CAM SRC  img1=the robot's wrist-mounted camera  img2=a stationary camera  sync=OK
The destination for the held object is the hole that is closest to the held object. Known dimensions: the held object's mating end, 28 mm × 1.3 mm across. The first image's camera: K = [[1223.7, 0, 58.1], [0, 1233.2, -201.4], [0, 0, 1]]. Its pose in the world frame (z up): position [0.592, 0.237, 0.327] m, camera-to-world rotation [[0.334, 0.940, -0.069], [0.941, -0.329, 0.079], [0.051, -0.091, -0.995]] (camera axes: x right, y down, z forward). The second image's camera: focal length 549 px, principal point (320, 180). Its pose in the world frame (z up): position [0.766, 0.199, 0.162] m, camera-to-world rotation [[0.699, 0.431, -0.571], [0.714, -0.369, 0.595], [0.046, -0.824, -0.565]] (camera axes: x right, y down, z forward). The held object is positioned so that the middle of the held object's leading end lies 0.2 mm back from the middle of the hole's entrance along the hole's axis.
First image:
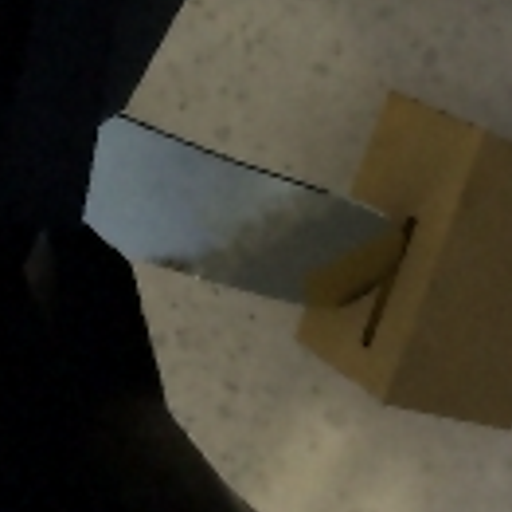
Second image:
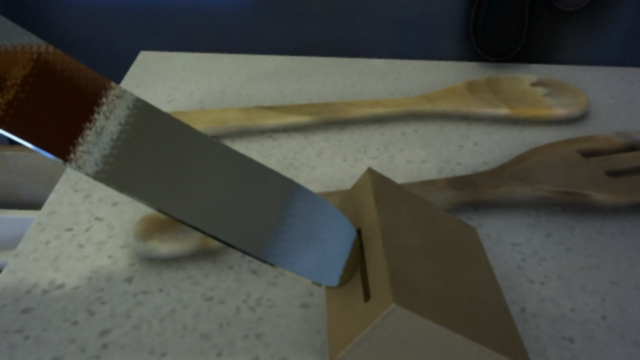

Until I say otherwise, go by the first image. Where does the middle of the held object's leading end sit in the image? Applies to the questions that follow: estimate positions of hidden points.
(388, 272)
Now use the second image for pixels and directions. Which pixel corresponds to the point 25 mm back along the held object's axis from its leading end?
(284, 223)
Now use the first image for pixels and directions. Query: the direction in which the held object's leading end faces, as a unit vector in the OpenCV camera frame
[0.76, 0.38, 0.52]
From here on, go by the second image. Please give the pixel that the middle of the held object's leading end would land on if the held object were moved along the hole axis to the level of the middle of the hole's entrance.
(360, 259)
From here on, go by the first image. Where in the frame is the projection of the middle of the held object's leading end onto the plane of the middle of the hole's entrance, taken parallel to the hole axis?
(389, 272)
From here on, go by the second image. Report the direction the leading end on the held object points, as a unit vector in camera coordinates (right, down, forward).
[0.83, 0.44, 0.34]
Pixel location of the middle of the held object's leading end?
(359, 259)
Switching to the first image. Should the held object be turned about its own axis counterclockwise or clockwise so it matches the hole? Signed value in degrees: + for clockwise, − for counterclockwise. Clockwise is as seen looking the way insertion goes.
-21
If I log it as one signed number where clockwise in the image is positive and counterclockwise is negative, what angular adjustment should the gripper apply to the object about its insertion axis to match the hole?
-21°
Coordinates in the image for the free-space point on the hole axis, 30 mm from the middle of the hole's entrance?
(299, 254)
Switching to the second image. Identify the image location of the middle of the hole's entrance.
(362, 262)
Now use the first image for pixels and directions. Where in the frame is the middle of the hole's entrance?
(388, 280)
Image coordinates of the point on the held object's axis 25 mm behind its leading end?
(314, 250)
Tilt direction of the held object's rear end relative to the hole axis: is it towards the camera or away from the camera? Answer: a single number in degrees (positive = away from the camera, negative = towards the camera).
0
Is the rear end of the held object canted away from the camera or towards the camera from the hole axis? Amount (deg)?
0°
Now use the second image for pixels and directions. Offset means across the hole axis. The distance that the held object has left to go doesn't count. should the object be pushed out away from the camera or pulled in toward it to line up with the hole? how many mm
pulled in toward the camera, 1.7 mm
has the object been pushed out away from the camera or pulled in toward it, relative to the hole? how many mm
pushed out away from the camera, 1.7 mm
